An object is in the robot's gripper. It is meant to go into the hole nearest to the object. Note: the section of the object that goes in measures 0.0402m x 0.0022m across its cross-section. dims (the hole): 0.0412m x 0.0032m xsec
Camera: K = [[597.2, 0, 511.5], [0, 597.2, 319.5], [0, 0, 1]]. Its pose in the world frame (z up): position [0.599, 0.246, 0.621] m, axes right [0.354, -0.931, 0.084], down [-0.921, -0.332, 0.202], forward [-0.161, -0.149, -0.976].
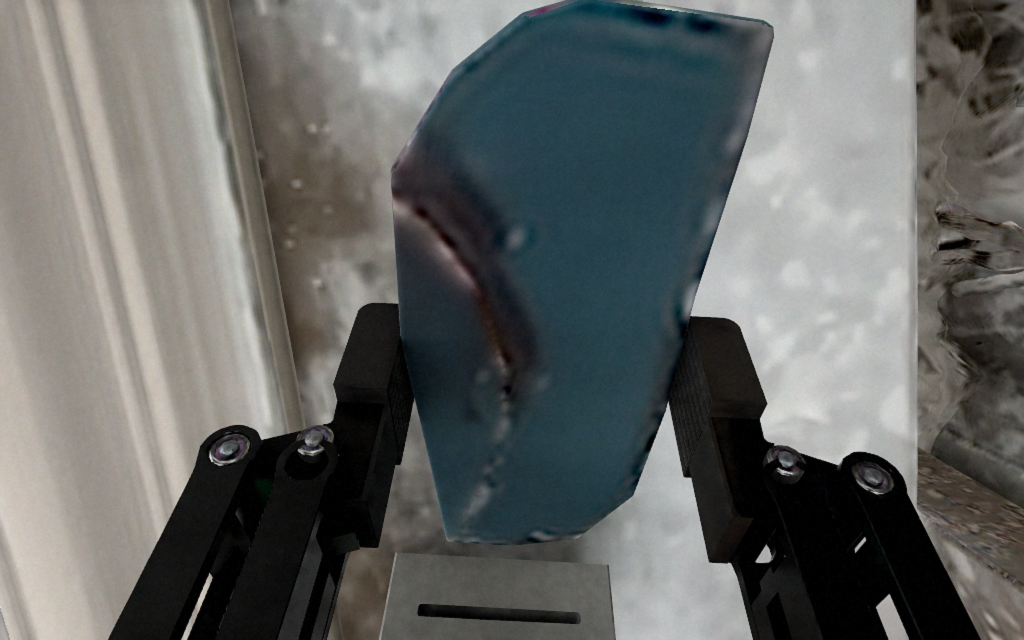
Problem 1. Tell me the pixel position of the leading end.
[529, 541]
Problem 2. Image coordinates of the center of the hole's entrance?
[499, 614]
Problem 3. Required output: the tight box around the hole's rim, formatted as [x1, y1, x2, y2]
[418, 604, 580, 623]
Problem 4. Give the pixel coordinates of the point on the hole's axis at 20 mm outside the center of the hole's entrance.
[503, 576]
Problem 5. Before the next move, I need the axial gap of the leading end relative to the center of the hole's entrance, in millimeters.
29.7 mm
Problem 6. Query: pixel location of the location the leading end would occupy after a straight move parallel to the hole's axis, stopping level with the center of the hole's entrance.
[520, 601]
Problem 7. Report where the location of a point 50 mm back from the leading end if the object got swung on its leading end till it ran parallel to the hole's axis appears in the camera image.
[551, 389]
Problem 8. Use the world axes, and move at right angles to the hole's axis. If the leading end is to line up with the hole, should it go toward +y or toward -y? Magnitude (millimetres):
+y, 4.7 mm
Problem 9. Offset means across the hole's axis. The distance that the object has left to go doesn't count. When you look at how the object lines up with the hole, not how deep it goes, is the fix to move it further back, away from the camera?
No
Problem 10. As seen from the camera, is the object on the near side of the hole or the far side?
far
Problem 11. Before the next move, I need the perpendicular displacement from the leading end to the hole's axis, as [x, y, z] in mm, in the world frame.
[-3.2, 4.7, 2.6]
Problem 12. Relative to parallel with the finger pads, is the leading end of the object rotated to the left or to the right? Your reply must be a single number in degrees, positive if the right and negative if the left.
-2.0
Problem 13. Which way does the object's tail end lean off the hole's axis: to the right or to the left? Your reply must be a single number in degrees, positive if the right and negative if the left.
0.2
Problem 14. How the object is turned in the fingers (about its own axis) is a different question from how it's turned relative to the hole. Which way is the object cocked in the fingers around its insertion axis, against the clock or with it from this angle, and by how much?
Against the clock, 7.4°
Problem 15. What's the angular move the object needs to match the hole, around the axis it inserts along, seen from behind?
7.2 degrees clockwise
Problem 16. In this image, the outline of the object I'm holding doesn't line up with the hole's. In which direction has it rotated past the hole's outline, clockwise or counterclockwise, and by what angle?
Counterclockwise, 7.2°.
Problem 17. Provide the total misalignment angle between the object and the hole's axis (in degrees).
0.2°
